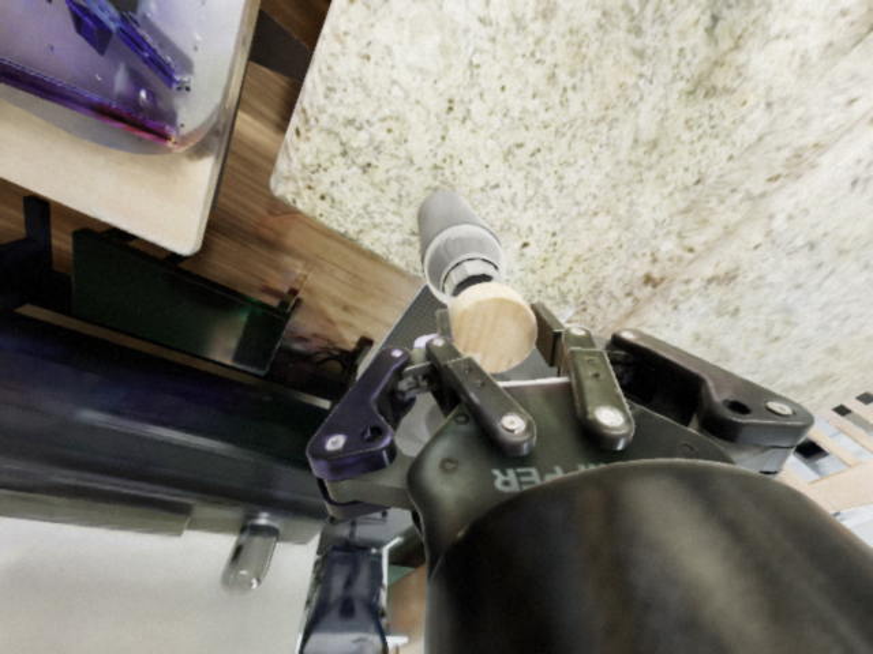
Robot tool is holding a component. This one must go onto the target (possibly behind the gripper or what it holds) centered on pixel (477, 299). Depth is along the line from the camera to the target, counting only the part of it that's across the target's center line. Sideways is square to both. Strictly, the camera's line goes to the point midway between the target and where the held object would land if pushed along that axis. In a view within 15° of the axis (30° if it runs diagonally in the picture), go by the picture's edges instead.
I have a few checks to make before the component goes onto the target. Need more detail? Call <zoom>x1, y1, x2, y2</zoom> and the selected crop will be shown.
<zoom>420, 240, 560, 380</zoom>
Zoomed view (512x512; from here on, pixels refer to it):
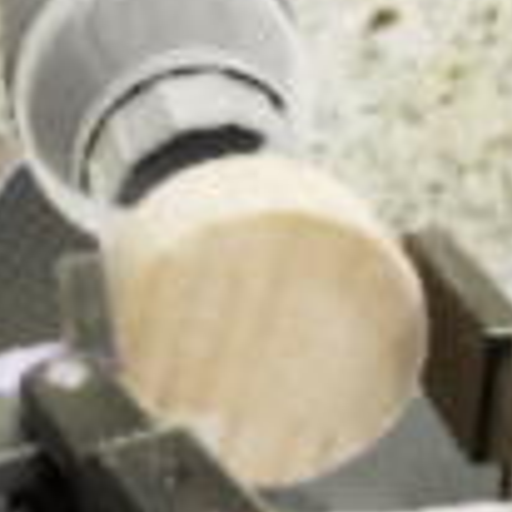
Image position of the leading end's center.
[240, 294]
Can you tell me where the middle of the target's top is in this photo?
[210, 218]
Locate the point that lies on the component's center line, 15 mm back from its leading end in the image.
[258, 333]
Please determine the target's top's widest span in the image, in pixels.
227
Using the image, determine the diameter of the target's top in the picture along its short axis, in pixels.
190
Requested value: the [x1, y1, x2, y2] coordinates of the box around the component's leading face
[96, 154, 385, 417]
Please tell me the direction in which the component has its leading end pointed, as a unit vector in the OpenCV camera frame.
[-0.03, -0.43, 0.90]
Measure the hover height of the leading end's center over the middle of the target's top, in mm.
25.5
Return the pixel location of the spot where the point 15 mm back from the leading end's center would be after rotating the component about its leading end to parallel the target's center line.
[262, 345]
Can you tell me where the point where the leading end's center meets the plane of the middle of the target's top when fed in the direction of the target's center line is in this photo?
[210, 221]
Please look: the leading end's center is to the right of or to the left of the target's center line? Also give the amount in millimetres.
0.3 mm left
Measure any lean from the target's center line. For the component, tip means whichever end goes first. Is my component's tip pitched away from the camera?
Yes.
